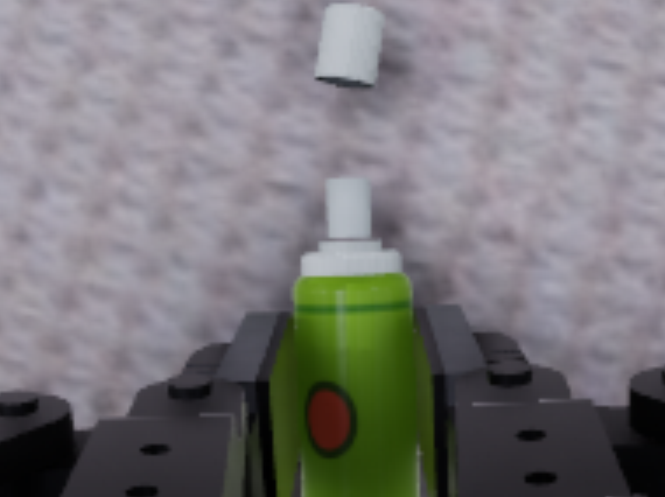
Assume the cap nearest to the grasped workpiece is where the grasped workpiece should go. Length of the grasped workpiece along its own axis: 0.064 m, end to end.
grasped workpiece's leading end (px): (347, 178)
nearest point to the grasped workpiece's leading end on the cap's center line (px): (330, 176)
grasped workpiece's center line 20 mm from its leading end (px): (353, 312)
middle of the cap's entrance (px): (344, 82)
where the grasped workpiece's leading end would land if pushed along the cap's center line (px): (361, 84)
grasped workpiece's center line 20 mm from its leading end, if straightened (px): (328, 310)
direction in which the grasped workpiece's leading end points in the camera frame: [-0.04, -0.98, 0.19]

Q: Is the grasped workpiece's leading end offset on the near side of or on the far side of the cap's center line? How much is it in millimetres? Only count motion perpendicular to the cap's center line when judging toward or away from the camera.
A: Unclear from this view: probably between 4.0 mm to the near side and 11.0 mm to the far side. I'd look again from closer, or from another side.

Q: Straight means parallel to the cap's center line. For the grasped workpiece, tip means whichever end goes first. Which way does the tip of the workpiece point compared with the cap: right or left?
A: Left

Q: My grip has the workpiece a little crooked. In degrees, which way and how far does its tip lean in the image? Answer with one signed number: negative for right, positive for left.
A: 11°
